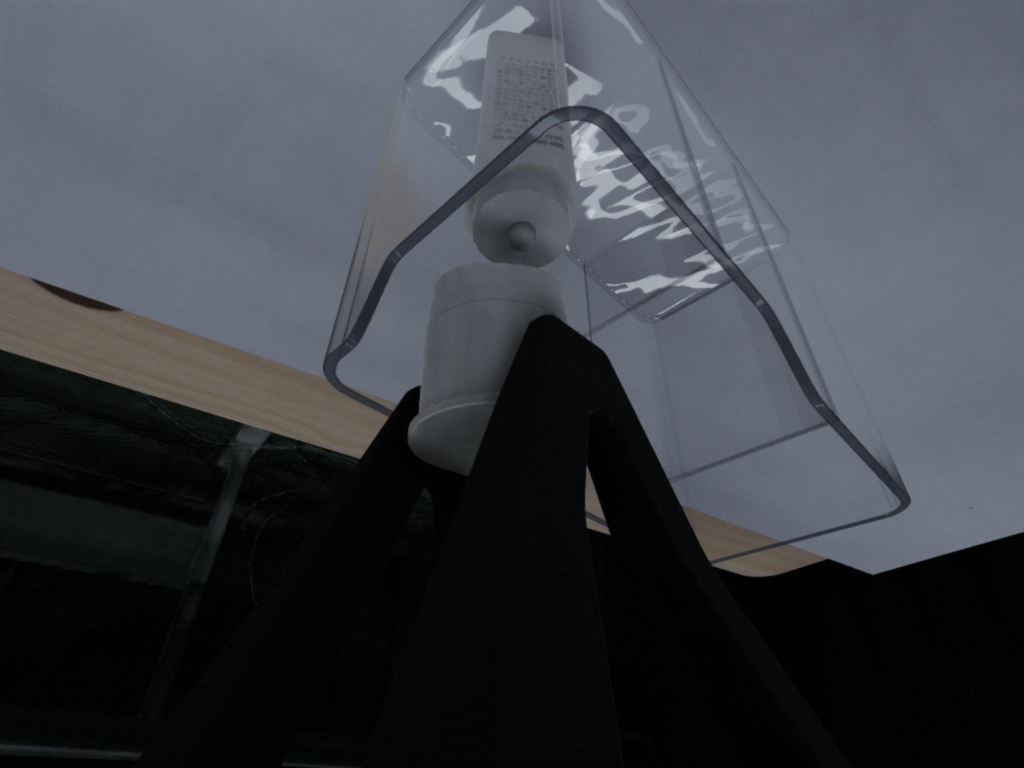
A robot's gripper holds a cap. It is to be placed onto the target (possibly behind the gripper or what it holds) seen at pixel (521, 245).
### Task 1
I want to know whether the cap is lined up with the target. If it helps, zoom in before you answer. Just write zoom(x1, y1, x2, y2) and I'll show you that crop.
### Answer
zoom(370, 190, 600, 420)
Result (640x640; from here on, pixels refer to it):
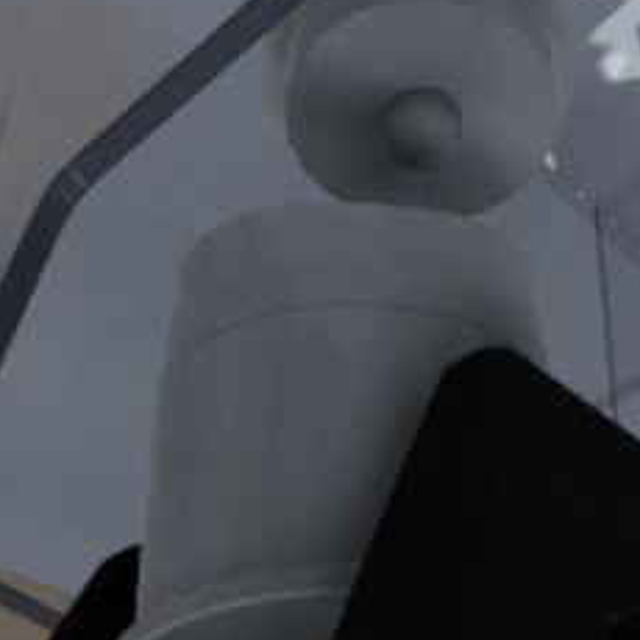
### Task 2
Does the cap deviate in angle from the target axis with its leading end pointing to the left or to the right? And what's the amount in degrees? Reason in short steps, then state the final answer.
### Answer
Leading end at [354, 326]
10 mm back along its center line: [354, 460]
If it were straight, that would be at [349, 448]
The difference has a component of 5.2 px to the right
At about 17.0 px/mm, that's 5.2 / 17.0 = 0.3 mm
Its tail end leans asin(0.3 / 10) = 2° that way, so its leading end points to the left
So: 2° left
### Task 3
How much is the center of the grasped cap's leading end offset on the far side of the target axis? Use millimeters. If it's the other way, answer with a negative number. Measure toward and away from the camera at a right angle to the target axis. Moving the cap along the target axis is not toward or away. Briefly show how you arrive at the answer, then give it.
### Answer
Leading end at [354, 326], target at [421, 155]
Gap along the axis ≈ 16.1 mm
Pushed straight on, it lands at [360, 159]
Its miss has a component of 5.2 px further from the camera
Scale that way ≈ 11.67 px/mm
Offset = 5.2 / 11.67 = 0.4 mm
So: 0.4
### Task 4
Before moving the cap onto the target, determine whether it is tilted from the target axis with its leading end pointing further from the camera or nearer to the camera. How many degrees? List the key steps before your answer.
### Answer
Leading end at [354, 326]
10 mm back along its center line: [354, 460]
If it were straight, that would be at [349, 448]
The difference has a component of 13.1 px further from the camera
At about 11.03 px/mm, that's 13.1 / 11.03 = 1.2 mm
Its tail end leans asin(1.2 / 10) = 7° that way, so its leading end points nearer to the camera
So: 7° nearer
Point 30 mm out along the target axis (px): [419, 497]
